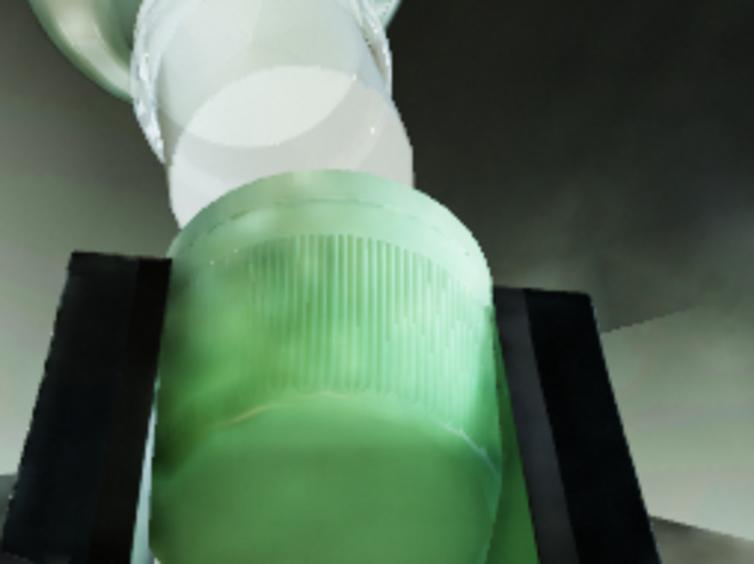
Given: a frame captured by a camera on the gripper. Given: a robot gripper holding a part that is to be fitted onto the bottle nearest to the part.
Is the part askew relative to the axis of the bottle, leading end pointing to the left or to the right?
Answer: right

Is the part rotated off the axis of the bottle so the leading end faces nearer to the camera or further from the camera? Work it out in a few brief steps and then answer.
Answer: Leading end at (325, 298)
20 mm back along its center line: (323, 498)
If it were straight, that would be at (368, 447)
The difference has a component of 42.8 px further from the camera
At about 12.16 px/mm, that's 42.8 / 12.16 = 3.5 mm
Its tail end leans asin(3.5 / 20) = 10° that way, so its leading end points nearer to the camera
Answer: nearer

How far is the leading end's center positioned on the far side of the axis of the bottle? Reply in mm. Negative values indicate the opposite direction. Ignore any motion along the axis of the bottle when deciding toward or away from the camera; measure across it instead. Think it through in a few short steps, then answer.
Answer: Leading end at (325, 298), bottle at (292, 180)
Gap along the axis ≈ 20.6 mm
Pushed straight on, it lands at (290, 179)
Its miss has a component of 1.2 px nearer to the camera
Scale that way ≈ 10.59 px/mm
Offset = 1.2 / 10.59 = 0.1 mm
Answer: -0.1

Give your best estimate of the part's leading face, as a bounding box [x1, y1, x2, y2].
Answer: [160, 166, 492, 414]

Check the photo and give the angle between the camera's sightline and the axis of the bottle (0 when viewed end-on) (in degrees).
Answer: 27

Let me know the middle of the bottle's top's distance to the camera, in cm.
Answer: 15.4 cm

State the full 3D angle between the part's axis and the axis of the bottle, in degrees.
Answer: 15
